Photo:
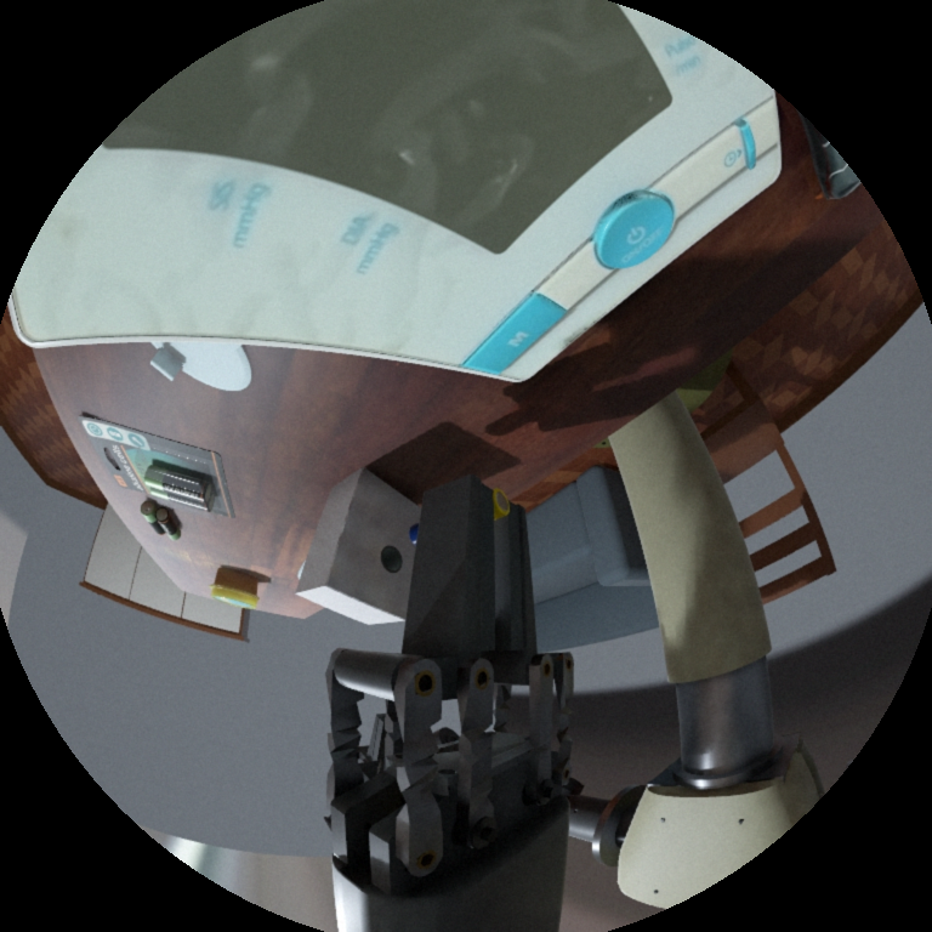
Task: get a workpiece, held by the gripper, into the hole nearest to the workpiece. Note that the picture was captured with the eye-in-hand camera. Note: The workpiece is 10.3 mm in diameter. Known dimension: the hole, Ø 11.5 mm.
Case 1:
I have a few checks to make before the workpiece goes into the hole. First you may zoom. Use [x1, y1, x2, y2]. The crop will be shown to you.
[320, 480, 450, 610]
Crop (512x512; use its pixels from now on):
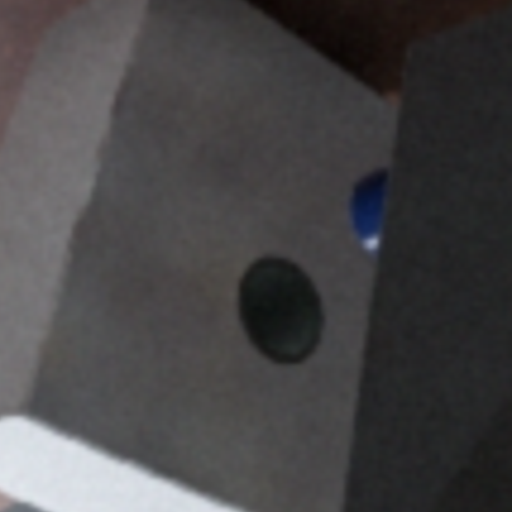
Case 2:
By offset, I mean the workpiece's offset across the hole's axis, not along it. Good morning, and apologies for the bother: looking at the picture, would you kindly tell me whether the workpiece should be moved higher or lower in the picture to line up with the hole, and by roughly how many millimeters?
Lower, by 6.1 mm
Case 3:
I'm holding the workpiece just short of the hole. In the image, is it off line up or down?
up
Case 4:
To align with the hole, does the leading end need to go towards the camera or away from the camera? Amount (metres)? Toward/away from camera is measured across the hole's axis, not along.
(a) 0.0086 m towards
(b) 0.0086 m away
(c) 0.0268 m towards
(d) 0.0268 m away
b
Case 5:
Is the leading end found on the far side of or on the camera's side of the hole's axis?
camera's side
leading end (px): (373, 222)
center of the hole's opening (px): (281, 310)
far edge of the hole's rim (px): (312, 298)
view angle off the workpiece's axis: 48 degrees
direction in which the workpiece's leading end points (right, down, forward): [-0.78, 0.40, 0.49]
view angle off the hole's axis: 42 degrees
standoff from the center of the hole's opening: 0.0284 m
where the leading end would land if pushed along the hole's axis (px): (215, 280)
